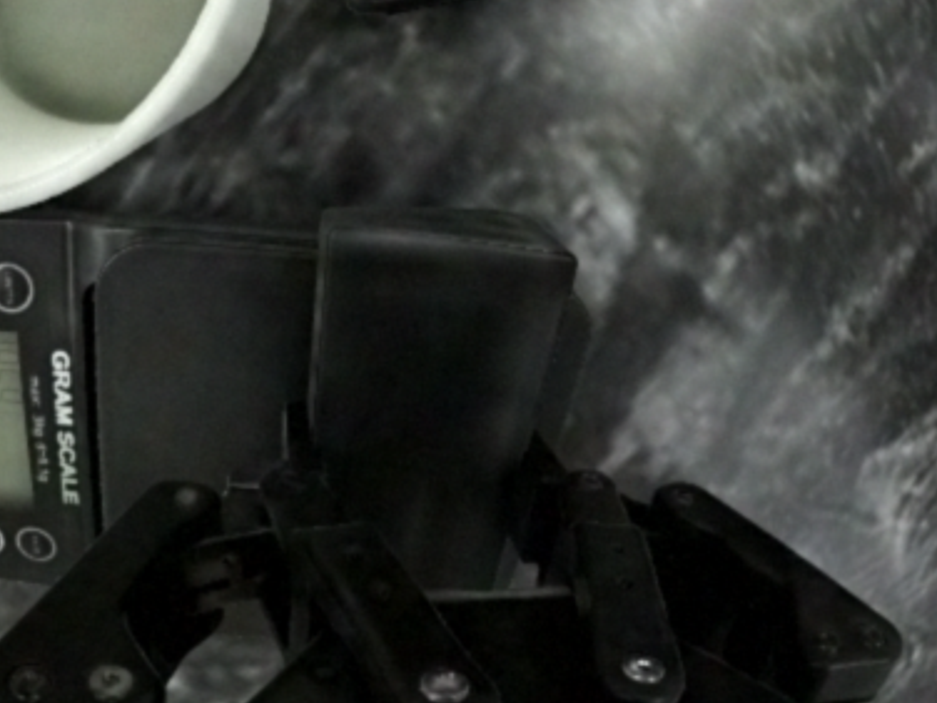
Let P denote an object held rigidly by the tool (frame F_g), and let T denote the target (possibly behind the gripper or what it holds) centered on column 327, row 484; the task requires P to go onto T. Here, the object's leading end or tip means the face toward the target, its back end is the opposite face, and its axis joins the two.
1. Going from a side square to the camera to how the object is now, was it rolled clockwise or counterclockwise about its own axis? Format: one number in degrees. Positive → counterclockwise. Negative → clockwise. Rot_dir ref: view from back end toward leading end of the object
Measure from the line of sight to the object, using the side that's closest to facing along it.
-21
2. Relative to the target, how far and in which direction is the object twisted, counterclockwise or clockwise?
It's twisted 2° counterclockwise.
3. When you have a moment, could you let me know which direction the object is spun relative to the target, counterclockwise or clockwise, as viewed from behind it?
Counterclockwise
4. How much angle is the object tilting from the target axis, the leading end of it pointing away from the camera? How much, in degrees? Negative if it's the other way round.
-1
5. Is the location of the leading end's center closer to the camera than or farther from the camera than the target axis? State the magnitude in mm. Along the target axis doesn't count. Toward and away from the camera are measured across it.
Closer, 14 mm
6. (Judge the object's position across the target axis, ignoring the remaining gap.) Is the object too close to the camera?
Yes.
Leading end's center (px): [397, 446]
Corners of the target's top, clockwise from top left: [91, 237], [605, 292], [485, 651], [109, 624]
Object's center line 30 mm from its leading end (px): [416, 518]
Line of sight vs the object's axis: 33 degrees
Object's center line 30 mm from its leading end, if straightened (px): [414, 517]
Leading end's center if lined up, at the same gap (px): [328, 501]
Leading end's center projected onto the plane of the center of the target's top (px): [393, 431]
